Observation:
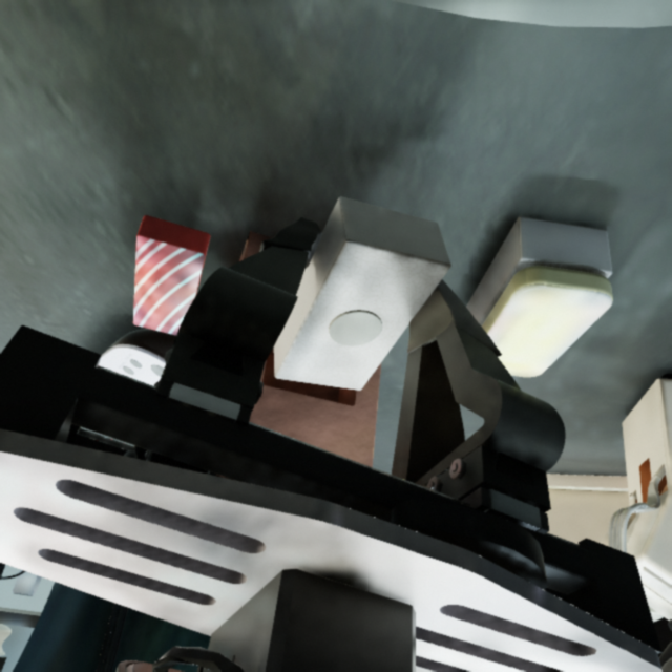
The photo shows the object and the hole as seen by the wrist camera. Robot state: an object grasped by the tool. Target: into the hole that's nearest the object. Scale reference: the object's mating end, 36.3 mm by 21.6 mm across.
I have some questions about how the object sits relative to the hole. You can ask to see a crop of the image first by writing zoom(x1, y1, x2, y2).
zoom(170, 170, 460, 460)
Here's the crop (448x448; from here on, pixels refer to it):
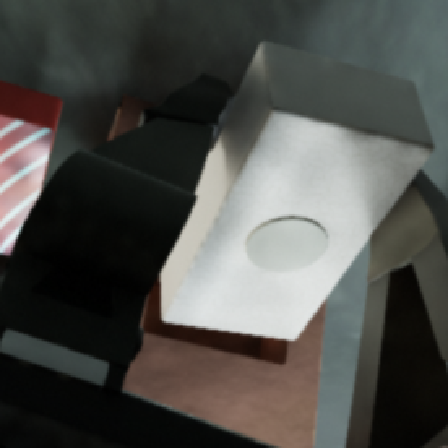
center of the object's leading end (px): [226, 298]
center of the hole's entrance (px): [221, 306]
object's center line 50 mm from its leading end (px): [304, 167]
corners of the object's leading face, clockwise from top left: [158, 255], [286, 276], [295, 342], [160, 323]
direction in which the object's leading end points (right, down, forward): [-0.37, 0.61, 0.70]

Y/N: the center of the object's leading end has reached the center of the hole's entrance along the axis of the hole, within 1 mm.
no
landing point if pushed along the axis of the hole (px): [216, 311]

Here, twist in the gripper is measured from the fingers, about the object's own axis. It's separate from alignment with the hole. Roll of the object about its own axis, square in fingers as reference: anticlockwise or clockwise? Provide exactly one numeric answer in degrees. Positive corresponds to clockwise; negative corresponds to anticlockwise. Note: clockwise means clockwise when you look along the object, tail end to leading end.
-13

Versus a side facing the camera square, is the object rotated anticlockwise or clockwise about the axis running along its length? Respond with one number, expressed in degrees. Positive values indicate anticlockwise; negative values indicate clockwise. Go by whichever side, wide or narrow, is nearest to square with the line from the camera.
+28

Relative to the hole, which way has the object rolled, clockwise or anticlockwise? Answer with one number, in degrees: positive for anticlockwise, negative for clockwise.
+7

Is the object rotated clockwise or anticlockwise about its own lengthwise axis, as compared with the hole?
anticlockwise

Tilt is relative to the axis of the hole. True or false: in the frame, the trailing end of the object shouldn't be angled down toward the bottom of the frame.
False

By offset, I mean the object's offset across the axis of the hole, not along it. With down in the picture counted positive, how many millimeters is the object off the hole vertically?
1.7 mm

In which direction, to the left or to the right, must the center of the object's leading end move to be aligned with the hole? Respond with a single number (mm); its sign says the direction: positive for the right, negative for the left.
+1.4

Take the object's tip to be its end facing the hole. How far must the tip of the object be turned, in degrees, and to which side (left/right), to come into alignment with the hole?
3 degrees, right

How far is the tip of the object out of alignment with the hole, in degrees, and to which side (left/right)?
3 degrees, left
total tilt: 15°
